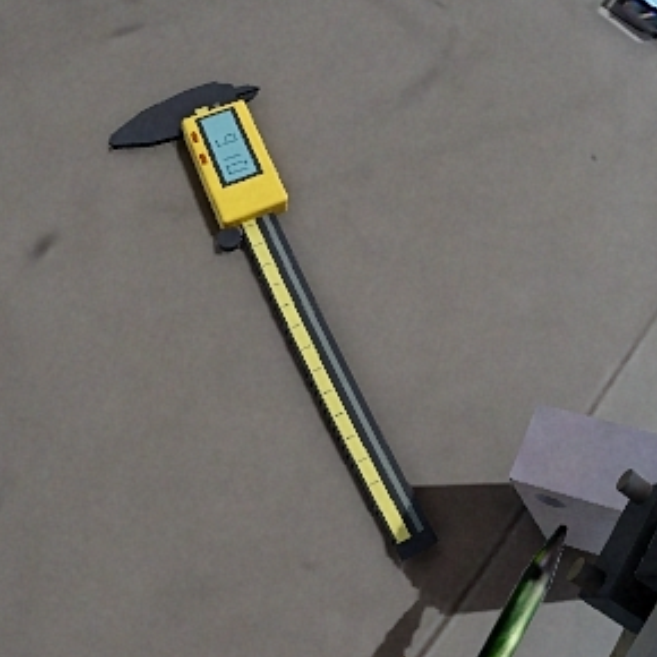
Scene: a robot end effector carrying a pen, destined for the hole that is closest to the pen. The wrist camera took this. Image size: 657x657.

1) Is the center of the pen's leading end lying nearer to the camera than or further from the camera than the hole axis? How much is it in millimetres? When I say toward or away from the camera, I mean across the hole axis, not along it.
Unclear from this view: probably between 9.0 mm nearer and 4.0 mm further. I'd look again from closer, or from another side.
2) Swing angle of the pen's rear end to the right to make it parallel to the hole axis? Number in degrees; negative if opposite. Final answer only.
7.1
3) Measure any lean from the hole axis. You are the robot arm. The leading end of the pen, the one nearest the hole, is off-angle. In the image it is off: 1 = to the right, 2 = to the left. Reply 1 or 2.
1
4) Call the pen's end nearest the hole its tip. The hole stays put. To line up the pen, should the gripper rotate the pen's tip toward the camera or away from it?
Rotate the tip 9.3° toward the camera.
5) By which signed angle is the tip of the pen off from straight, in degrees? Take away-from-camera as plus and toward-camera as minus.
+9.3°
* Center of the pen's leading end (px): (565, 524)
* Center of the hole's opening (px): (549, 501)
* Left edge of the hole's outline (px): (534, 495)
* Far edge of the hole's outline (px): (548, 505)
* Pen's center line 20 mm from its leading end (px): (537, 576)
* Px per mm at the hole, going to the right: 3.0
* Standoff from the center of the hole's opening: 6.4 mm
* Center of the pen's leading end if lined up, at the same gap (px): (543, 518)
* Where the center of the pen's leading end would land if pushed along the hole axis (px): (571, 506)
